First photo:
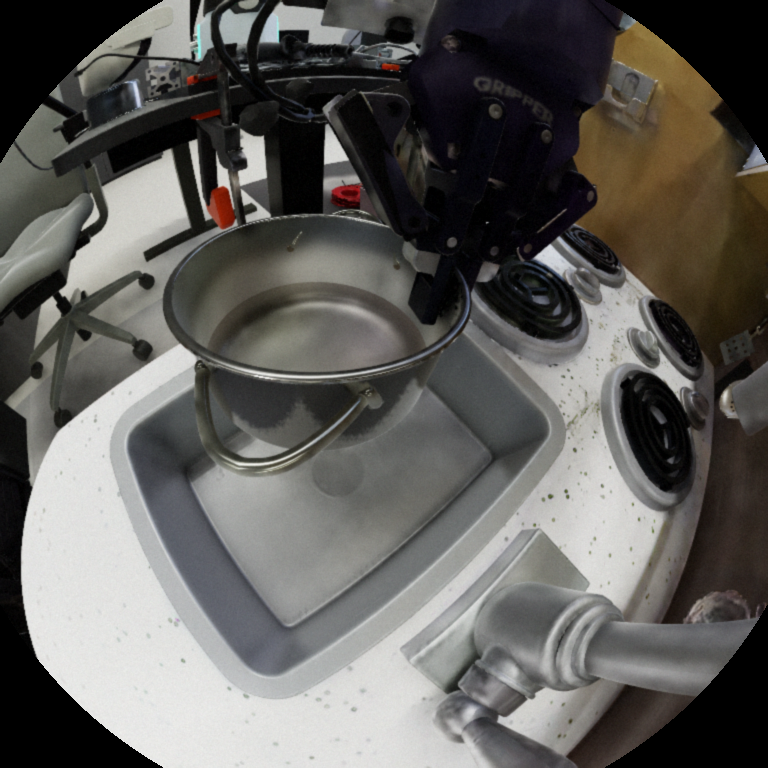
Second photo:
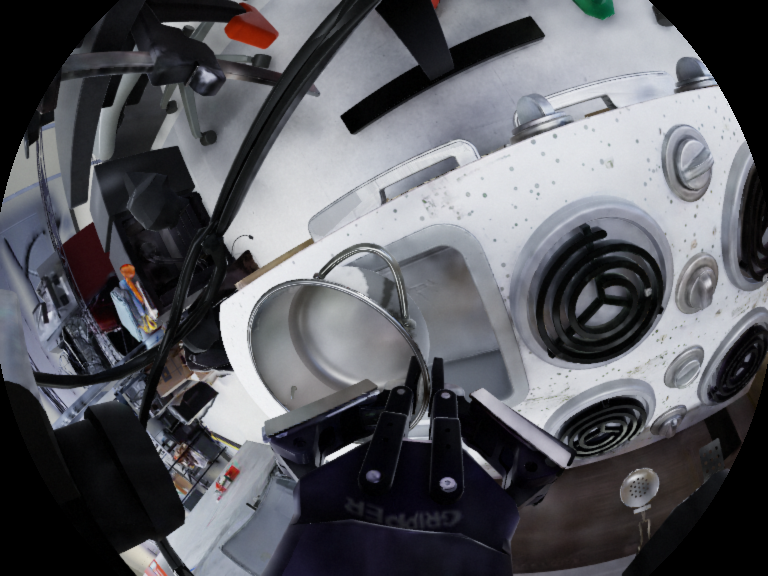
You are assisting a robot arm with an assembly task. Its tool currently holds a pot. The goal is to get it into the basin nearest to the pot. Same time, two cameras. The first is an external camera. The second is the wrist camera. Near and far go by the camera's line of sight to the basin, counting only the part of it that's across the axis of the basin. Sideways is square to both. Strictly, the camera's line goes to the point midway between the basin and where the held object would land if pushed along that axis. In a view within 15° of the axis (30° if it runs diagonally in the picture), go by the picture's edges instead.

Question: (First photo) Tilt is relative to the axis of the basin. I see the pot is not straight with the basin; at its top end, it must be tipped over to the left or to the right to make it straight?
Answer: It must be tipped to the left.

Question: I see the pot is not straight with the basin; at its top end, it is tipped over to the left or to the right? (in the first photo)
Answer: It is tipped to the right.

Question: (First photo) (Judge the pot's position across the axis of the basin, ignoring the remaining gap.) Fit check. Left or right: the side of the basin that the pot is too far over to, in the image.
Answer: Left

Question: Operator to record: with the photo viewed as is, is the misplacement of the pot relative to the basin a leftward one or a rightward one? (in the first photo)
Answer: Leftward

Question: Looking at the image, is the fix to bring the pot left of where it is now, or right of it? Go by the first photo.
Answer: The fix is to bring it right.

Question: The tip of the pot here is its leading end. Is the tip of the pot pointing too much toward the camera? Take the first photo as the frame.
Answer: Yes

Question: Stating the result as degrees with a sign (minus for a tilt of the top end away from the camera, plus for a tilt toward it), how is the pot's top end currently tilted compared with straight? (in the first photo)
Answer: -8.9°

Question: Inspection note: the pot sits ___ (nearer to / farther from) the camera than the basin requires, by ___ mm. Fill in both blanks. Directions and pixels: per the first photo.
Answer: Farther from, 41 mm
